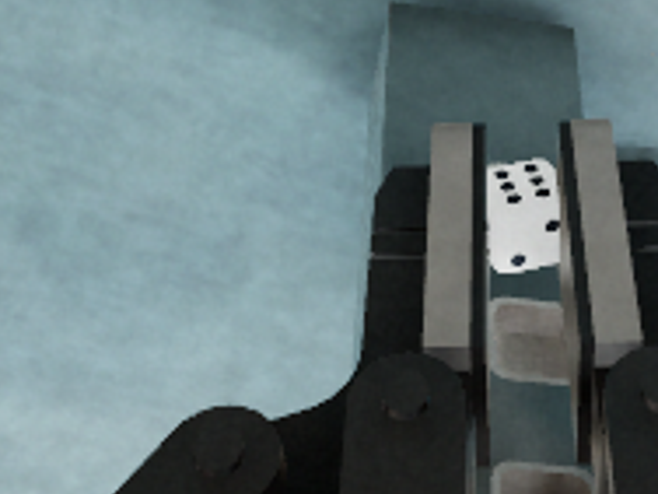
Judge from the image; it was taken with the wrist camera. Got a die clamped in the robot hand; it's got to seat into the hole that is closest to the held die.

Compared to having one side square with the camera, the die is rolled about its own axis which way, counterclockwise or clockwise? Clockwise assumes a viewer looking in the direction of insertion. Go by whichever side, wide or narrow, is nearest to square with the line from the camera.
Counterclockwise

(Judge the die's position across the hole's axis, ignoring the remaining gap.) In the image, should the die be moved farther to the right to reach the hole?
Yes

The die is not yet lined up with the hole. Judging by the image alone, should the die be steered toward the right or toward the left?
Toward the right

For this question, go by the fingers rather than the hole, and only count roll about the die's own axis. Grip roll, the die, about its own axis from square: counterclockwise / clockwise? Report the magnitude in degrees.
Counterclockwise, 15 deg

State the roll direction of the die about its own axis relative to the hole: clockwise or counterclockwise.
Counterclockwise

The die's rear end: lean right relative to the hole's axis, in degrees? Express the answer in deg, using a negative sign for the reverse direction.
-14

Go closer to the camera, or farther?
Farther.
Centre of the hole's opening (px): [537, 340]
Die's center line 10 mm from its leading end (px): [522, 189]
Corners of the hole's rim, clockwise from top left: [494, 301], [575, 310], [581, 380], [496, 371]
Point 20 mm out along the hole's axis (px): [569, 251]
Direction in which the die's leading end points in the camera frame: [0.03, 0.83, 0.55]

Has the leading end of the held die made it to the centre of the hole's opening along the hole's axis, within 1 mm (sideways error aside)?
No
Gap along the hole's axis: 22 mm
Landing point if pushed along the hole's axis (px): [490, 348]
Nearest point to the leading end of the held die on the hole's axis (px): [573, 240]
